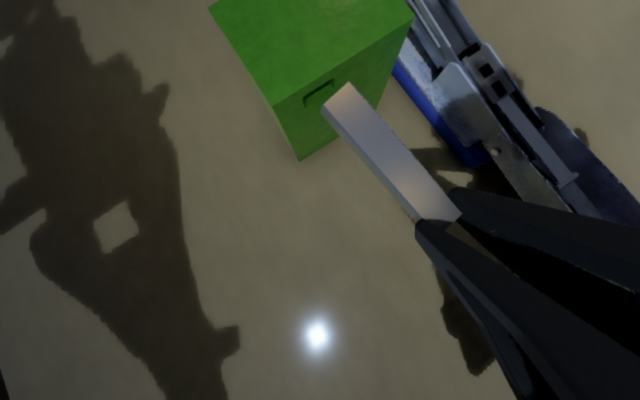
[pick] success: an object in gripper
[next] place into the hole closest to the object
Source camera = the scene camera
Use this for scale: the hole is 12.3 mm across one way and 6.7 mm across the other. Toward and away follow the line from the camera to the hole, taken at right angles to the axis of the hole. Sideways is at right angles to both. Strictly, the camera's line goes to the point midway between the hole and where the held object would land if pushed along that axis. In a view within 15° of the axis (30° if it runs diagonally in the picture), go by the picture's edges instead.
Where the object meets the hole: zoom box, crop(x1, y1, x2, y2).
crop(200, 0, 440, 240)
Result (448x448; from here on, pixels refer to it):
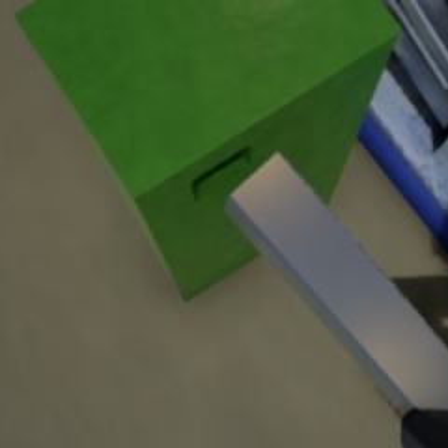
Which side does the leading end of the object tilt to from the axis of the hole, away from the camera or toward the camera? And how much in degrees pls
toward, 12°
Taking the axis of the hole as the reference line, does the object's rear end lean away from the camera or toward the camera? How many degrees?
away, 12°
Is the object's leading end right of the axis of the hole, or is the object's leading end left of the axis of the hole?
right
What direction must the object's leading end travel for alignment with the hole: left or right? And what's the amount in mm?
left, 3 mm
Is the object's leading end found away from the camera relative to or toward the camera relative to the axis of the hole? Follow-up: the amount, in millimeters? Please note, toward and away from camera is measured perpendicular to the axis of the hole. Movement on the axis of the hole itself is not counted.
toward, 4 mm
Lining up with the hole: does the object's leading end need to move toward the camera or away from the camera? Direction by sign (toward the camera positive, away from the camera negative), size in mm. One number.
-4
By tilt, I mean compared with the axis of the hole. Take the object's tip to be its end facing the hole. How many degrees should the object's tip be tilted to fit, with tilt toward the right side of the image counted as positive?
6°
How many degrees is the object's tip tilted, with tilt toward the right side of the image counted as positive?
-6°
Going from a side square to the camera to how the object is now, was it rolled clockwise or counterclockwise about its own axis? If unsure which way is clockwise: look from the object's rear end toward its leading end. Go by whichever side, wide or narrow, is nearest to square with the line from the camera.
clockwise
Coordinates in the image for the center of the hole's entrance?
(222, 173)
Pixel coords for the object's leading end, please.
(251, 181)
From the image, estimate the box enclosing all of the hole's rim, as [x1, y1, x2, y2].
[190, 143, 251, 201]
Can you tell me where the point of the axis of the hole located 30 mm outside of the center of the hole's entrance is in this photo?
(316, 312)
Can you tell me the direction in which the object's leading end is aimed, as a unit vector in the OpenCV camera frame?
[-0.67, -0.74, -0.07]
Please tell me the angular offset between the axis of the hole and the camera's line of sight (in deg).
63°
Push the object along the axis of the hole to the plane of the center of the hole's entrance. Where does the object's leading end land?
(229, 150)
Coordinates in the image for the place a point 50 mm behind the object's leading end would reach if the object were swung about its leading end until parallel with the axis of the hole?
(430, 442)
